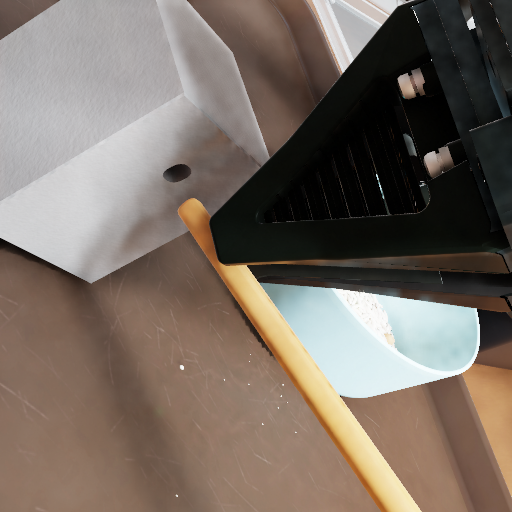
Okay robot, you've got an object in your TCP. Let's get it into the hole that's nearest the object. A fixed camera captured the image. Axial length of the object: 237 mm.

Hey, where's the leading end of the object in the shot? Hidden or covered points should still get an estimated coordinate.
[187, 205]
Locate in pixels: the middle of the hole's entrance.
[177, 173]
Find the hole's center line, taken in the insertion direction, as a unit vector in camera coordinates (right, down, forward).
[-0.27, -0.83, 0.48]
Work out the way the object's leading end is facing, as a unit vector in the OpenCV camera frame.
[-0.52, -0.72, 0.46]
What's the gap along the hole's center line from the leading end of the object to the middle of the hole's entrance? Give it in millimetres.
12.0 mm
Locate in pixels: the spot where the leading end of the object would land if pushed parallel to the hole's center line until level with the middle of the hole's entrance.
[178, 172]
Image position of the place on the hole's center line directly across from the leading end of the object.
[186, 206]
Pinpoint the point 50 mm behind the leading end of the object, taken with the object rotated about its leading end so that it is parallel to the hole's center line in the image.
[231, 361]
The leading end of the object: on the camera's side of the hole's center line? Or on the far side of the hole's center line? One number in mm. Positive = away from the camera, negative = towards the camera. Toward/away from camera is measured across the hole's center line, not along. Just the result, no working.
-0.1
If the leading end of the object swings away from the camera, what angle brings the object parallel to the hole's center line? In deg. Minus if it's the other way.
-1
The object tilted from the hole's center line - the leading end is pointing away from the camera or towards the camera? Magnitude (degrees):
Away, 1°
